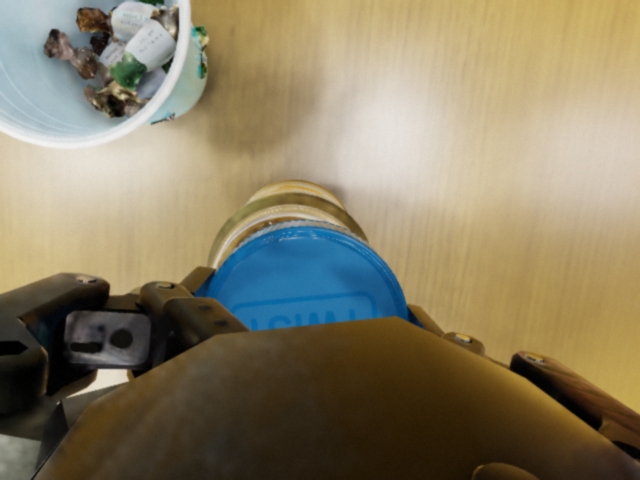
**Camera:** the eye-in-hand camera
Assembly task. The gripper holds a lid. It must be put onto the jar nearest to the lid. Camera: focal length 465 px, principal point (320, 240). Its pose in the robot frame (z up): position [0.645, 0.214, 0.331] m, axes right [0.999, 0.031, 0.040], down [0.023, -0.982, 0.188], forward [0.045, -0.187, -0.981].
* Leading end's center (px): (304, 315)
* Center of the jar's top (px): (290, 292)
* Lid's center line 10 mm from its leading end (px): (304, 323)
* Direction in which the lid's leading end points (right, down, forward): [-0.04, -0.13, 0.99]
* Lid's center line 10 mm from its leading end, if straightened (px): (304, 325)
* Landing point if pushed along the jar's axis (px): (304, 306)
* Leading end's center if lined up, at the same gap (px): (289, 300)
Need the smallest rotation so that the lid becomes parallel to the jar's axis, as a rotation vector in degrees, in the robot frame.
[4, 0, 0]
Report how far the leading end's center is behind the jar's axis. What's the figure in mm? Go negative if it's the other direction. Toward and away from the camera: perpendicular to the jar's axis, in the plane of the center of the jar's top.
5.7
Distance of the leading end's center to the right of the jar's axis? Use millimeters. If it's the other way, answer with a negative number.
5.6
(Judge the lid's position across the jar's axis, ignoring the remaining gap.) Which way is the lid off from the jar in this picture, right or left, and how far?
Right, 5.6 mm
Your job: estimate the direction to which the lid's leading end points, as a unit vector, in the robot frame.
[0.00, -0.06, -1.00]
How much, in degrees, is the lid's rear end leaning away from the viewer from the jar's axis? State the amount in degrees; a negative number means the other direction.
-4
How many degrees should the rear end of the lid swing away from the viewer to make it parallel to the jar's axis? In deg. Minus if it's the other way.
4
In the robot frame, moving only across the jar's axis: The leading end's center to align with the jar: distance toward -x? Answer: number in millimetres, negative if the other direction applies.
5.5
